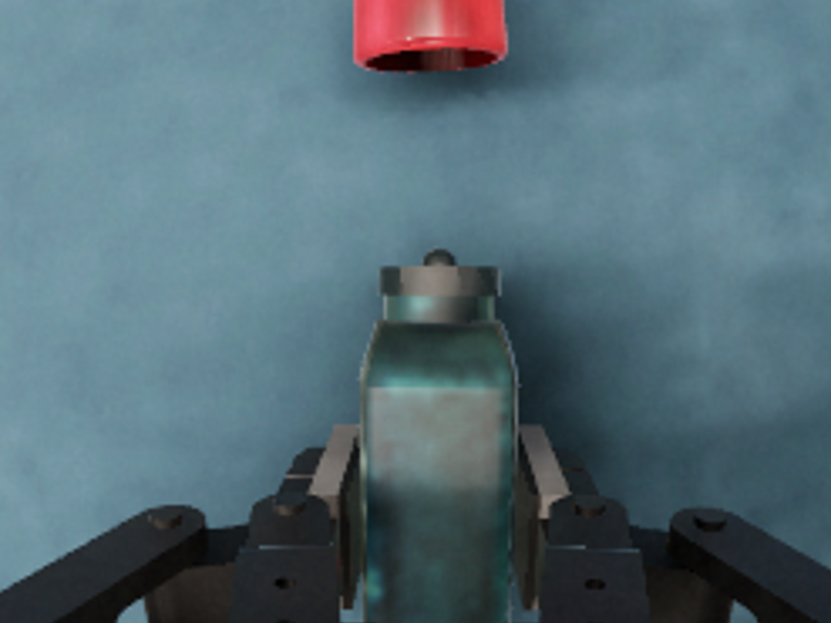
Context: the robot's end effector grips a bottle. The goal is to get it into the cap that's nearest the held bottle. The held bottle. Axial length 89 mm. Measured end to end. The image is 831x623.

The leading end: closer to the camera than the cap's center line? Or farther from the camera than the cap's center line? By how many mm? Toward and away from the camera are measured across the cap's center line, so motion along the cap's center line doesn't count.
Unclear from this view: probably between 1.0 mm farther and 16.0 mm farther. I'd look again from closer, or from another side.
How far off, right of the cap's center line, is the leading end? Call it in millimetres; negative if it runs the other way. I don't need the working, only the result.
-0.1
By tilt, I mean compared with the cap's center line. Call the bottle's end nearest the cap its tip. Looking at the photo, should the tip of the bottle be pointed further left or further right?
It should be pointed further left.
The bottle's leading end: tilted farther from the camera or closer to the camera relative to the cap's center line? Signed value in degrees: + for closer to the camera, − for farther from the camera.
-7
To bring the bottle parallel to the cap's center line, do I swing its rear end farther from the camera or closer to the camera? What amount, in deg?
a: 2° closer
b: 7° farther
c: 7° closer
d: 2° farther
b
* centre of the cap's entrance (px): [431, 60]
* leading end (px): [439, 247]
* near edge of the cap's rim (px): [430, 48]
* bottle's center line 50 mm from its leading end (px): [438, 503]
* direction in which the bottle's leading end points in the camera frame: [0.01, -0.99, -0.11]
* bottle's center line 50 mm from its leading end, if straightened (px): [451, 493]
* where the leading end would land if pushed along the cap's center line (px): [430, 63]
